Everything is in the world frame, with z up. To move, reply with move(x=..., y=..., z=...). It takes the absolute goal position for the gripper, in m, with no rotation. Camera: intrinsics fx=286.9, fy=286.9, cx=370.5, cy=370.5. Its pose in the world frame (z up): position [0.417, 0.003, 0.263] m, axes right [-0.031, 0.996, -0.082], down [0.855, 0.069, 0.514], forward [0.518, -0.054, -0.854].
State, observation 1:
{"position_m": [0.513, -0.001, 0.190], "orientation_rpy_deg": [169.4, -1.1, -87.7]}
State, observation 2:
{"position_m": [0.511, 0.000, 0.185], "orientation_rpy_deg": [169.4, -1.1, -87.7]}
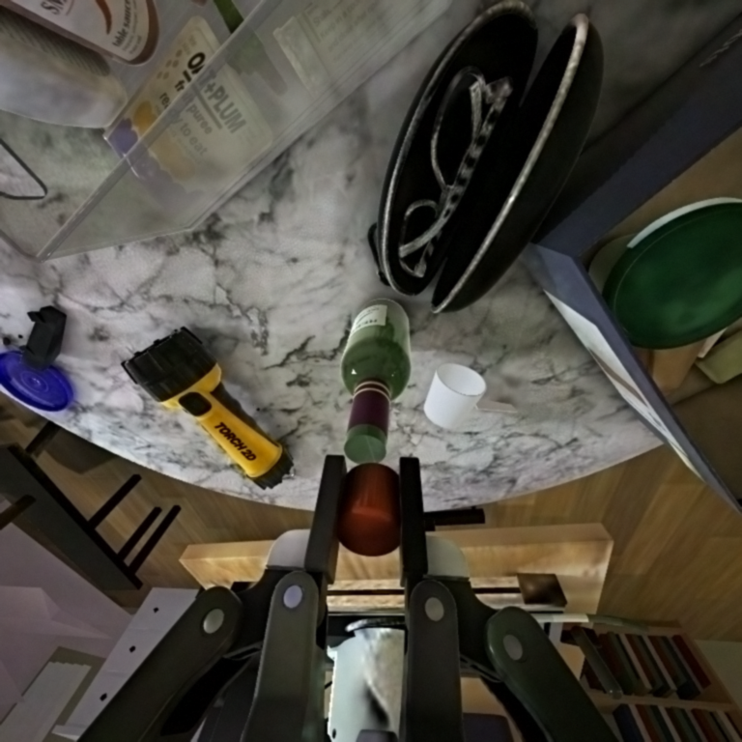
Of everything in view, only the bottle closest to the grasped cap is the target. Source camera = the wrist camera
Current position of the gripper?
[0.511, 0.000, 0.185]

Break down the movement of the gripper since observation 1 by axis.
[-0.002, 0.001, -0.005]

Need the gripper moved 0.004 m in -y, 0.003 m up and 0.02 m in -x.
move(x=0.491, y=-0.004, z=0.188)
